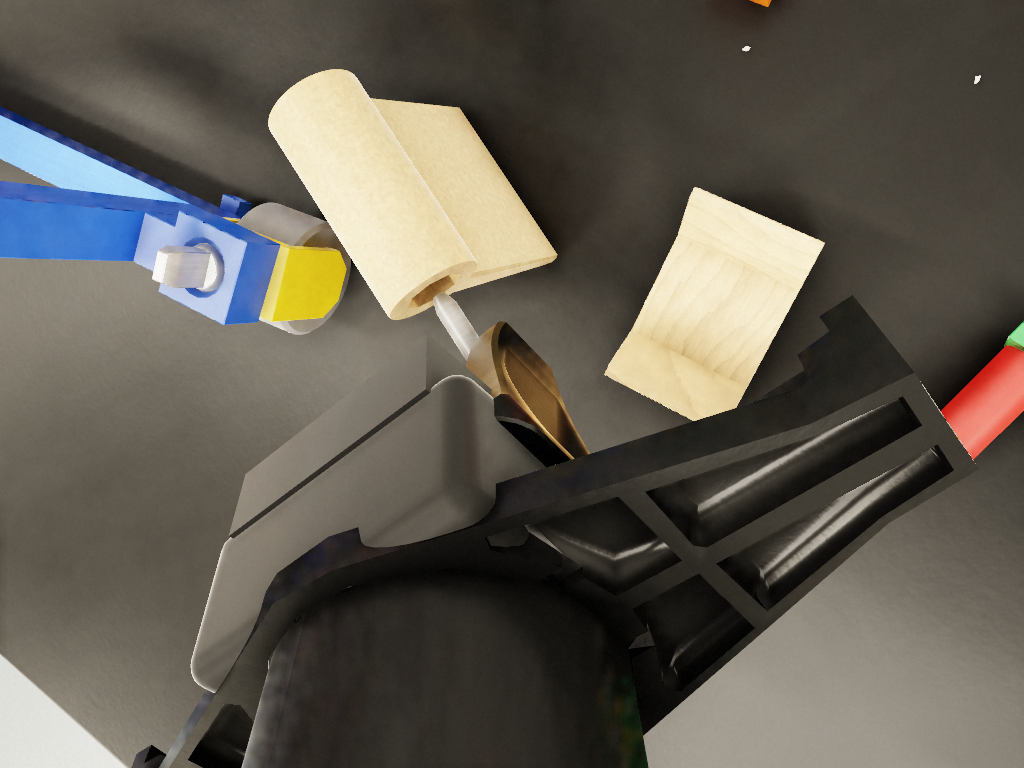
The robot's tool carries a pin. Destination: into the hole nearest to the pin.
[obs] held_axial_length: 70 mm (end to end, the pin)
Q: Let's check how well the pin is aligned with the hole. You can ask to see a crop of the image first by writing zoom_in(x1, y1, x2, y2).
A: zoom_in(390, 240, 520, 370)
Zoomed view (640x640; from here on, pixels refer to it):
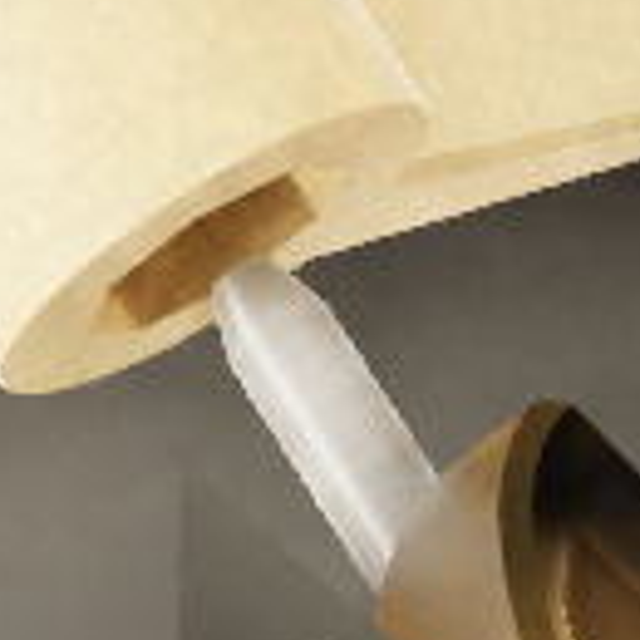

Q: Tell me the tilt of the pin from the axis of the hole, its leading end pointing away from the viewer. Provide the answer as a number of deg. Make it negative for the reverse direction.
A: 1
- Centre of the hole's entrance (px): (216, 251)
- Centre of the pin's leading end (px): (238, 272)
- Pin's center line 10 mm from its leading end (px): (339, 430)
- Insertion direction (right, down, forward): [-0.54, -0.84, 0.09]
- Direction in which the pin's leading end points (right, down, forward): [-0.54, -0.84, 0.11]
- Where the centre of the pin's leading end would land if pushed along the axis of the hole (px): (215, 236)
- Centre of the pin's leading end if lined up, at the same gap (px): (239, 287)
